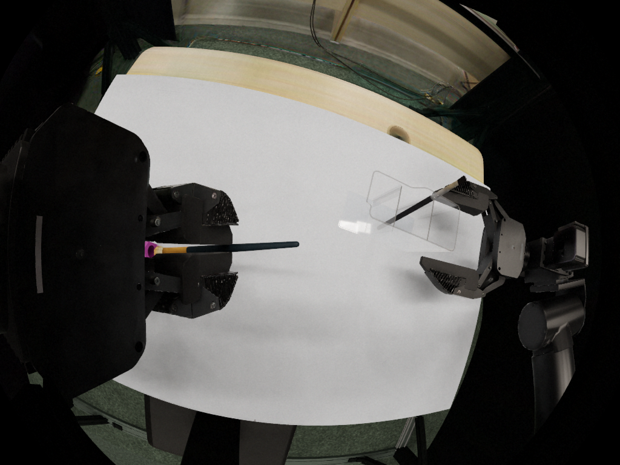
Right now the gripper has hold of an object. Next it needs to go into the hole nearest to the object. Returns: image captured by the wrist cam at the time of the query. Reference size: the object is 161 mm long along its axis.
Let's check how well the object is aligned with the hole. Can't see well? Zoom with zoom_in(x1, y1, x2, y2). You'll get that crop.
zoom_in(100, 190, 200, 290)
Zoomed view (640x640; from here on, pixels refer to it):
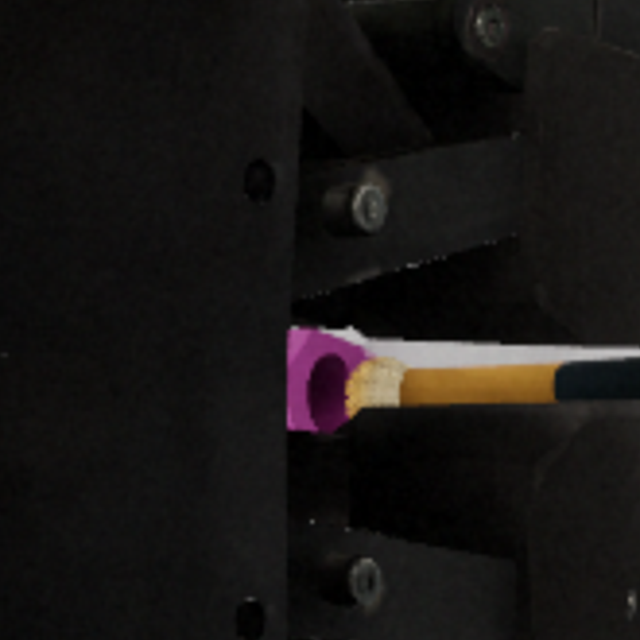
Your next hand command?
Shift the object 0.36 cm away from the camera. Then guide it straight in.
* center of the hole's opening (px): (330, 394)
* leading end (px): (354, 395)
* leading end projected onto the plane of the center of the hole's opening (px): (315, 397)
